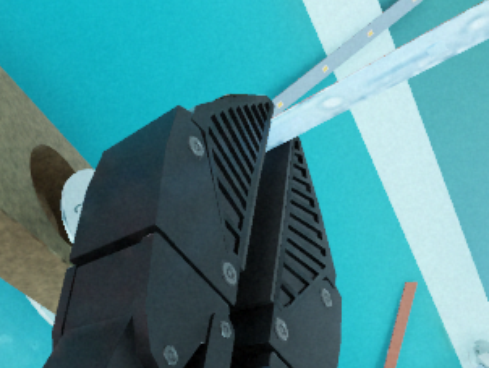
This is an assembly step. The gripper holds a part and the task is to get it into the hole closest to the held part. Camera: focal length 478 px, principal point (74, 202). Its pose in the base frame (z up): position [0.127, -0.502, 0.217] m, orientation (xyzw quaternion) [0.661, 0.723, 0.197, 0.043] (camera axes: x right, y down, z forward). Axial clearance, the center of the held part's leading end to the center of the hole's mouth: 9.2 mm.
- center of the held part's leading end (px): (101, 221)
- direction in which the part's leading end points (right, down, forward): [-0.68, 0.37, 0.64]
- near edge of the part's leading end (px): (69, 239)
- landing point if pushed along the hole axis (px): (81, 231)
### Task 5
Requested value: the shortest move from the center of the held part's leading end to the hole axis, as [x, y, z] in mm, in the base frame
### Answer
[-11.0, -6.0, -6.8]
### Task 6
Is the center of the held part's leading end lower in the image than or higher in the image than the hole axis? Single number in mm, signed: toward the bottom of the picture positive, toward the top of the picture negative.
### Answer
14.2
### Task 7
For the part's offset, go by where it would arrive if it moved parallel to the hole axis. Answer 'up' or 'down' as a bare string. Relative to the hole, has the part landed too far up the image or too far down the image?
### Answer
down
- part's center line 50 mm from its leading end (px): (214, 167)
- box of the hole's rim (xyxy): [29, 144, 98, 253]
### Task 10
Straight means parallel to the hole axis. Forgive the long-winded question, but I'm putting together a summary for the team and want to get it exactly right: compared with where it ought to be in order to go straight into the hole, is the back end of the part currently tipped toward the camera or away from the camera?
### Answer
Toward
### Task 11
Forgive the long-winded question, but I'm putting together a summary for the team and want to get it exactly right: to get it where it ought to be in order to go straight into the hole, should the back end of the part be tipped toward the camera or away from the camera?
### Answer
Away
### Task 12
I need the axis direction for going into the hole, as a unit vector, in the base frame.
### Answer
[0.61, -0.70, -0.37]
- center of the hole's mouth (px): (66, 197)
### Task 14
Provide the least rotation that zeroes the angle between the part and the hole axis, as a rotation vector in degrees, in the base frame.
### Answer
[-14, -8, -8]
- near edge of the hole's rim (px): (41, 207)
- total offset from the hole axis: 14.2 mm
